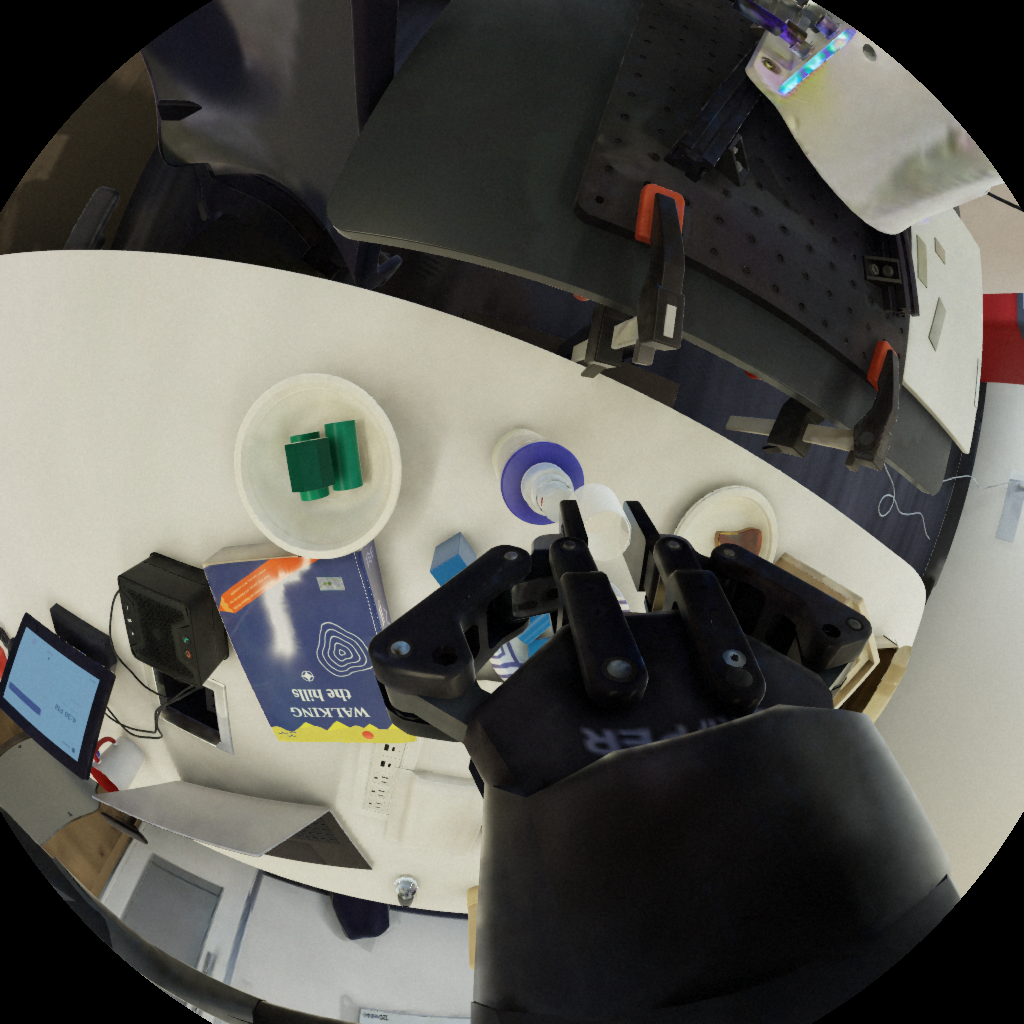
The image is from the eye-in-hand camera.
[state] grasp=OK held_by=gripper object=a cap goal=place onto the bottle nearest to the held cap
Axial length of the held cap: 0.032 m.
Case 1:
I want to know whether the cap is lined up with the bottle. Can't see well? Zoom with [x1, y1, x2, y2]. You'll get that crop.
[500, 440, 650, 590]
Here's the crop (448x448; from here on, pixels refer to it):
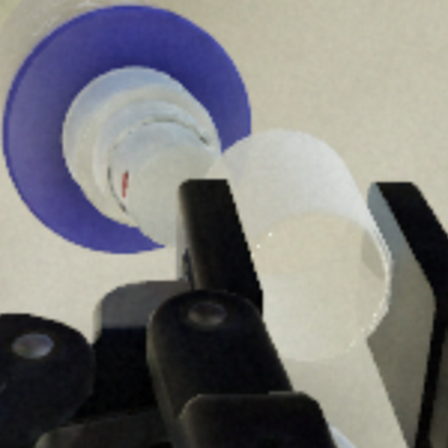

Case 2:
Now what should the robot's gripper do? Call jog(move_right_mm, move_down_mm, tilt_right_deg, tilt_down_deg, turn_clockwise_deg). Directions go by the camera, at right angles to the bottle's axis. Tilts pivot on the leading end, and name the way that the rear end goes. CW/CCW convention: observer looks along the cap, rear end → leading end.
jog(-12.7, 0.8, 6, -5, 0)

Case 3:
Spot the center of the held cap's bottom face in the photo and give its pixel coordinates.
(277, 206)

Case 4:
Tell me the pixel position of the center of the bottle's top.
(182, 196)

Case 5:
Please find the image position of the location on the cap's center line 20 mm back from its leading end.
(300, 255)

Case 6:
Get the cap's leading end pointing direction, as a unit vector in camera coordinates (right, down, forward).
[0.03, -0.34, 0.94]

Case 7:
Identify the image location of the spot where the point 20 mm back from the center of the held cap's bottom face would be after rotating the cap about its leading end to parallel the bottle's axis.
(316, 244)

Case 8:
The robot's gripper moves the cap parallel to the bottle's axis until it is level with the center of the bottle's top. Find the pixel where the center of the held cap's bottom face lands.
(259, 190)

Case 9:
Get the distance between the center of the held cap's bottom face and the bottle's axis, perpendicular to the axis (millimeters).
13
